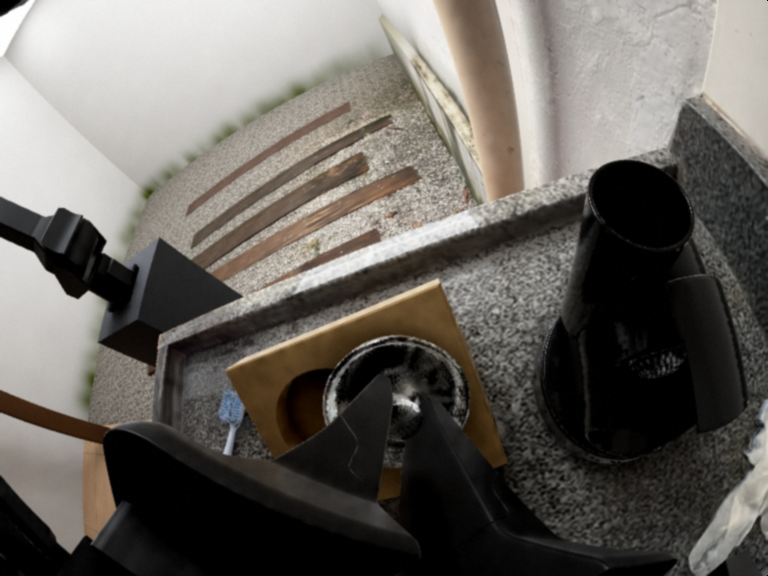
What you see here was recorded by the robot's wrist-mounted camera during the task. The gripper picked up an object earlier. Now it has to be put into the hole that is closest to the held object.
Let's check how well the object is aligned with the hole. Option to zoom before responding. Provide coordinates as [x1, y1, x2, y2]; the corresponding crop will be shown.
[140, 146, 570, 576]
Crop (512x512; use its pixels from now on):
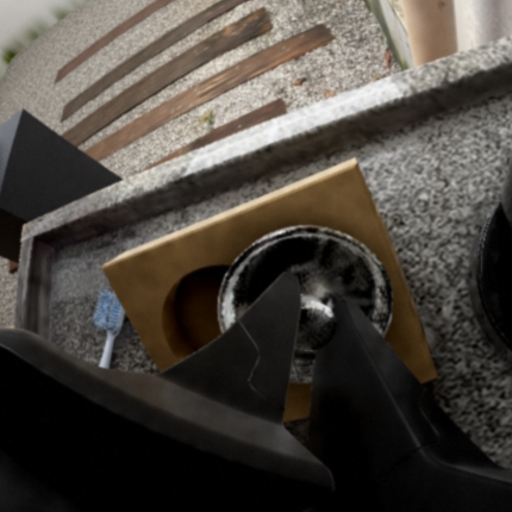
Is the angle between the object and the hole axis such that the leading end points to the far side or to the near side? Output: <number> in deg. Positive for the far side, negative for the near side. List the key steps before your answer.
Leading end at (304, 300)
10 mm back along its center line: (307, 317)
If it were straight, that would be at (300, 317)
The difference has a component of 2.7 px to the near side
At about 3.52 px/mm, that's 2.7 / 3.52 = 0.8 mm
Its tail end leans asin(0.8 / 10) = 5° that way, so its leading end points to the far side
Answer: 5
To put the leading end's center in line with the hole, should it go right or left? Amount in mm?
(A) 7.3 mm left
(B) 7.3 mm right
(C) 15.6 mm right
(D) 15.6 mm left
D
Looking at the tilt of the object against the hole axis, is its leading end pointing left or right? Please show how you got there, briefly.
Leading end at (304, 300)
10 mm back along its center line: (307, 317)
If it were straight, that would be at (300, 317)
The difference has a component of 6.2 px right
At about 4.06 px/mm, that's 6.2 / 4.06 = 1.5 mm
Its tail end leans asin(1.5 / 10) = 9° that way, so its leading end points left
Answer: left
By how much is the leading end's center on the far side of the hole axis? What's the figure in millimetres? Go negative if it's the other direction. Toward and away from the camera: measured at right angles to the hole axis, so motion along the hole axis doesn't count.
-22.6
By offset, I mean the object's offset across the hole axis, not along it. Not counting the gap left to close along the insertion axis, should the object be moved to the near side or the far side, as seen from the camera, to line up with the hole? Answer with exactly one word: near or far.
far
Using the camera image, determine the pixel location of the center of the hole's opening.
(232, 335)
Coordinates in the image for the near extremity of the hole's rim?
(254, 271)
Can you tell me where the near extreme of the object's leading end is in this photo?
(331, 227)
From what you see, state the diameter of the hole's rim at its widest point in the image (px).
153
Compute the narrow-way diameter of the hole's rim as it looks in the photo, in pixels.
122
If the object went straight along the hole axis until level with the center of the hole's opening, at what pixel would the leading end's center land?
(306, 292)
